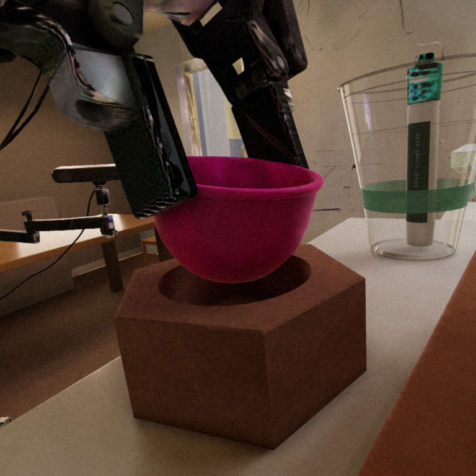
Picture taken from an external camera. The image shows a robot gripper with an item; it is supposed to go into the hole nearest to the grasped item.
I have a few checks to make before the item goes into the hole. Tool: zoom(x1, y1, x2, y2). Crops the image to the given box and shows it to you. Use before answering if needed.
zoom(120, 130, 380, 390)
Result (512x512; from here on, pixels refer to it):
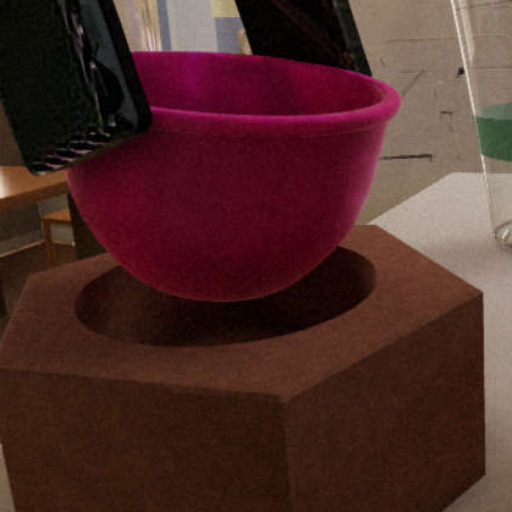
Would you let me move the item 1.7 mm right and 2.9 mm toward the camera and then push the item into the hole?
No. Swing the item's back end 9° left and 9° away from the camera, pivoting on its leading end. Then make that move, and push it straight in.
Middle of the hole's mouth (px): (225,280)
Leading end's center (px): (213,259)
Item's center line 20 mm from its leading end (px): (219,158)
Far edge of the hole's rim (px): (219,240)
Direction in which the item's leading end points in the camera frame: [-0.07, 0.93, 0.37]
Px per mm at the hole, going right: 5.3
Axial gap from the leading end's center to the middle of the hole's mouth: 3.5 mm
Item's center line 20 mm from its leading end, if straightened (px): (201,155)
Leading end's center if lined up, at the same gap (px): (223,263)
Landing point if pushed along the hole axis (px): (215,276)
